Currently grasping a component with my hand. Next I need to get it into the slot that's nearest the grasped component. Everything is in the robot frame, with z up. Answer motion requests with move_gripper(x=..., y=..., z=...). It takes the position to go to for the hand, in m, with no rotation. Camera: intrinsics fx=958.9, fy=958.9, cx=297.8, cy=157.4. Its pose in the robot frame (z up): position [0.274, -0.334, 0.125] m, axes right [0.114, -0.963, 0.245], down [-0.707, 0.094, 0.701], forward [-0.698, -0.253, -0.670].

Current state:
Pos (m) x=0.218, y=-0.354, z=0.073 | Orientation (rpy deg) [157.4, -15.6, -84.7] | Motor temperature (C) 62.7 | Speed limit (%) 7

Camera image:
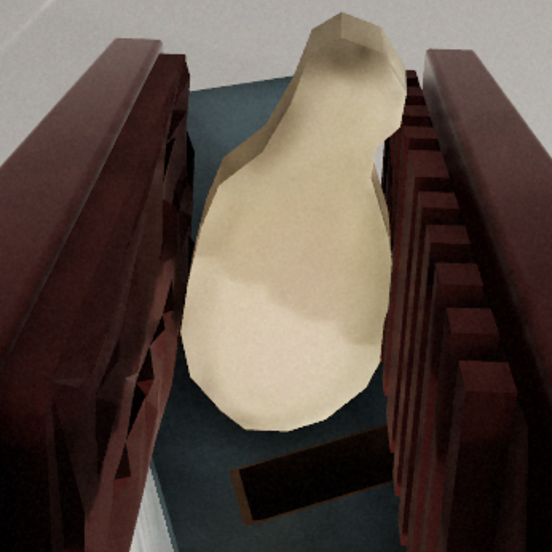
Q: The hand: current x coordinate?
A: 0.218

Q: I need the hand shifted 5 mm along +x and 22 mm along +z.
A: move_gripper(x=0.223, y=-0.354, z=0.095)
